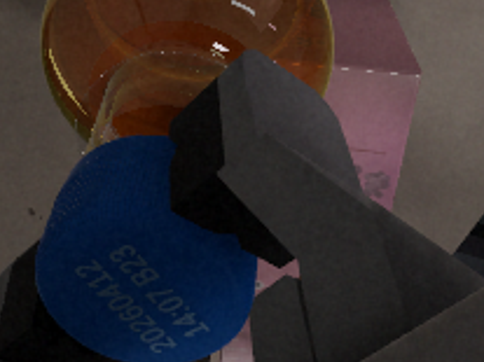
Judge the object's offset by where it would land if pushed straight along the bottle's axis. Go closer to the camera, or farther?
Closer.
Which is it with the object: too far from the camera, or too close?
Too far from the camera, 1.9 mm.
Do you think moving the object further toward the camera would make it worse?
No
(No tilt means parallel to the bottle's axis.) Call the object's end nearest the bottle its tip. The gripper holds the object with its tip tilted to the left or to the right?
The tip is tilted to the right.
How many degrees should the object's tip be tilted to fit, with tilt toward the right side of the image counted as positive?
-3°
